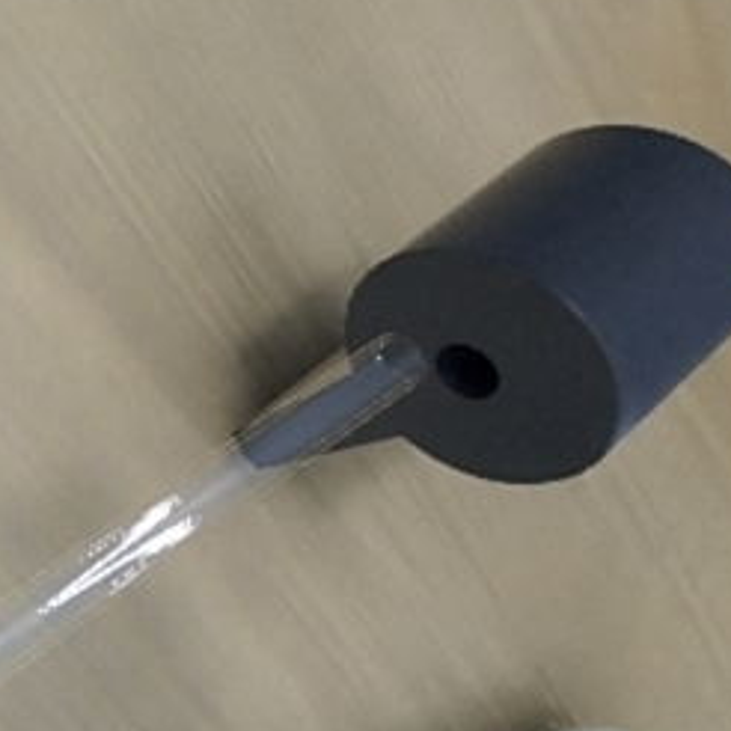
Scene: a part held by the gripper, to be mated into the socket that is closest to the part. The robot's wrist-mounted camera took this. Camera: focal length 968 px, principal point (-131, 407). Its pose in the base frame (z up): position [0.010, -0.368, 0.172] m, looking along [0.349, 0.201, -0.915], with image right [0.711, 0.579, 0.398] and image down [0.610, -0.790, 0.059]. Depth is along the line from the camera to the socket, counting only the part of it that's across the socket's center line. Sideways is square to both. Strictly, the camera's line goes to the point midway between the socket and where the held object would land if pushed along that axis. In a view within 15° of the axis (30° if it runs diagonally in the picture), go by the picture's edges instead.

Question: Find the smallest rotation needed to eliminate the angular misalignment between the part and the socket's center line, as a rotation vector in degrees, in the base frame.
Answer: [-7, 2, -1]
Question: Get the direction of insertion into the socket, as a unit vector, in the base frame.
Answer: [0.36, 0.93, 0.00]
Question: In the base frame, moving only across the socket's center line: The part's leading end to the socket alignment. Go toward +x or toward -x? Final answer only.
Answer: +x
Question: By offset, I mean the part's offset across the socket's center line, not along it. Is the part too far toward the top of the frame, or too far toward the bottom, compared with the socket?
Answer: Too far toward the top
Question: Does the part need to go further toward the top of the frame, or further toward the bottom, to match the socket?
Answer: Further toward the bottom
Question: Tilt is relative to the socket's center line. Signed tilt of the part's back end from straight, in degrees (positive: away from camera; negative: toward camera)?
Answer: +6°
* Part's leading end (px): (401, 357)
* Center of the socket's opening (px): (466, 371)
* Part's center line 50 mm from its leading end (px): (167, 522)
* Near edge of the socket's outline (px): (486, 356)
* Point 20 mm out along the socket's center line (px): (392, 434)
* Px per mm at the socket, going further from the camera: 4.6
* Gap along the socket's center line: 10.3 mm
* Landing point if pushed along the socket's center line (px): (439, 326)
